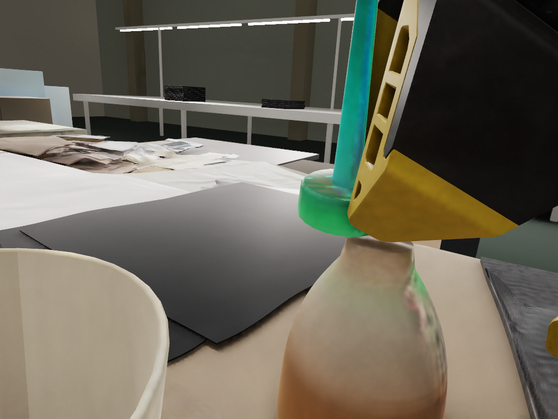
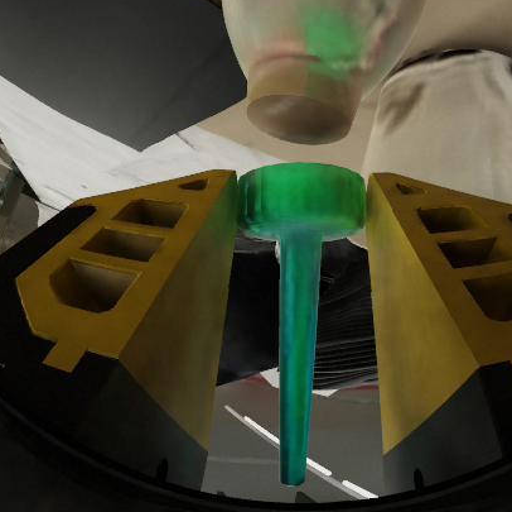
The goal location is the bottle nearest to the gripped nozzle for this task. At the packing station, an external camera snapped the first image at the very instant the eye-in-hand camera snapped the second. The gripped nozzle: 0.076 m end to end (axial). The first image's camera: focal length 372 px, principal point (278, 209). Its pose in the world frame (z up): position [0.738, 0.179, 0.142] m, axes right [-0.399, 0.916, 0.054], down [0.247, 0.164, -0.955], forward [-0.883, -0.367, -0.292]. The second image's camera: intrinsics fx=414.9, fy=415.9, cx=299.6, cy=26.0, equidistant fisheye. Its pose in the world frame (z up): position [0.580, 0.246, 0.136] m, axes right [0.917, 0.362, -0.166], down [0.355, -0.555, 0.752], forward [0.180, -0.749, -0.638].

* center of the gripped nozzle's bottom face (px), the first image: (341, 215)
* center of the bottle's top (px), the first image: (379, 240)
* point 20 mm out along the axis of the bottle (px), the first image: (387, 187)
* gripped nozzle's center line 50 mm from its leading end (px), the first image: (363, 66)
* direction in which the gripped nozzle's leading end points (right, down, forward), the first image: [-0.06, 0.89, 0.45]
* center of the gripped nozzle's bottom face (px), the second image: (301, 184)
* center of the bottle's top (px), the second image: (297, 122)
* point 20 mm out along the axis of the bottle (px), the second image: (281, 205)
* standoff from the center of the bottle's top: 9.4 mm
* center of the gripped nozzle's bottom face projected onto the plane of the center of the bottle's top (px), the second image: (307, 150)
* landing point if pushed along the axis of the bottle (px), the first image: (338, 240)
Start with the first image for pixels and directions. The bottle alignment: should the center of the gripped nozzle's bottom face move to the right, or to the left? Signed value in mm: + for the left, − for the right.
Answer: -14.5
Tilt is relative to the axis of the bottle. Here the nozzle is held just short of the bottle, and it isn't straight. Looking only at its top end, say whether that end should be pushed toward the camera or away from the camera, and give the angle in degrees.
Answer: Away from the camera, 9°
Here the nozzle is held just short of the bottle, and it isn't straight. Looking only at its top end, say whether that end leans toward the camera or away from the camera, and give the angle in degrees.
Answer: Toward the camera, 9°
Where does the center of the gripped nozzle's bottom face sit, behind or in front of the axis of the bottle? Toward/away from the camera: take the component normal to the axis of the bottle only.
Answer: in front
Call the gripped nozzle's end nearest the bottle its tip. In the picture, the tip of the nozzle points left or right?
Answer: left
